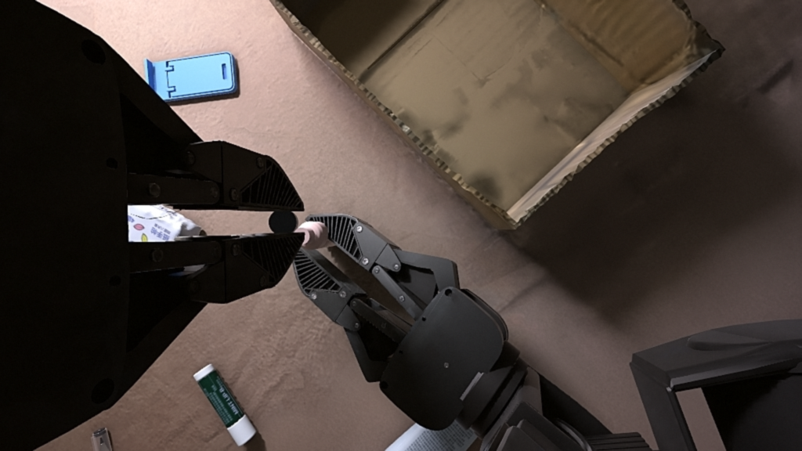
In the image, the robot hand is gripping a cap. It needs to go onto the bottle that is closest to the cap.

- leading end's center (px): x=285, y=222
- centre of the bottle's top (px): x=301, y=236
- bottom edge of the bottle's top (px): x=301, y=244
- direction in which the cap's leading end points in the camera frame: [-0.22, 0.00, 0.98]
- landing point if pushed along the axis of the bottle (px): x=299, y=222
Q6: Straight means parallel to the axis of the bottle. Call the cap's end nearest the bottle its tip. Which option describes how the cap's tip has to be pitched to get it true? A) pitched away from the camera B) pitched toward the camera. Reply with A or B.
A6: B
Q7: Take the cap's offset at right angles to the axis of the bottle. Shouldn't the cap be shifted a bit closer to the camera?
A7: Yes
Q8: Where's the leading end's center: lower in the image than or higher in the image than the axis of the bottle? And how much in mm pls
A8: 9 mm higher
